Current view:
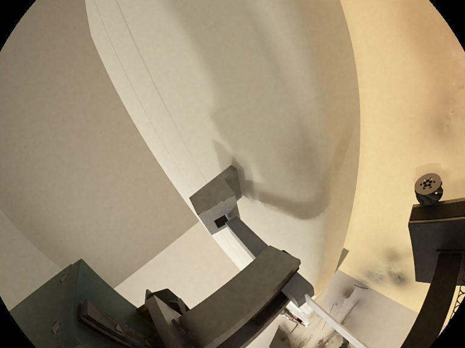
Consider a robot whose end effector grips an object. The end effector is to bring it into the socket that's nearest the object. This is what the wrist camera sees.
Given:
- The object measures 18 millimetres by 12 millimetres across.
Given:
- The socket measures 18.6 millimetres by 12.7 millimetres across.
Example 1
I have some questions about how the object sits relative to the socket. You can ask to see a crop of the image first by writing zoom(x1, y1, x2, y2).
zoom(190, 180, 290, 280)
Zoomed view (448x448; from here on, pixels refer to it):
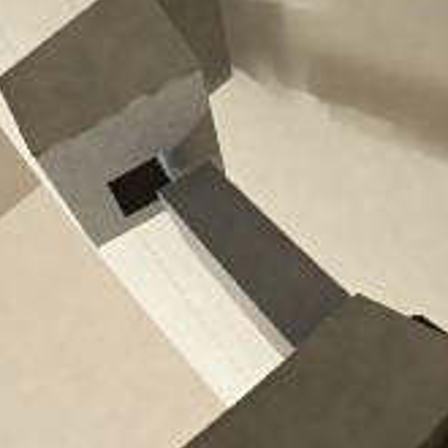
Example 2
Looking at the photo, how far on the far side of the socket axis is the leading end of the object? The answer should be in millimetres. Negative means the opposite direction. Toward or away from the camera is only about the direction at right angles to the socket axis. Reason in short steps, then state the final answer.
Leading end at (191, 197), socket at (143, 186)
Gap along the axis ≈ 5.3 mm
Pushed straight in, it lands at (178, 177)
Its miss has a component of 10.6 px to the far side
Scale that way ≈ 2.08 px/mm
Offset = 10.6 / 2.08 = 5.1 mm
Answer: 5.1
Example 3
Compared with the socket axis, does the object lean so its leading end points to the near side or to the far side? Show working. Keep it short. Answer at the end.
If it were straight, the object would be seen about 66° from end-on
It's seen about 38° from end-on
Its rear end leans 66 - 38 = 28° to the near side, so its leading end points to the far side
Answer: far side
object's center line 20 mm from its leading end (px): (235, 245)
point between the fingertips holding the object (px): (434, 388)
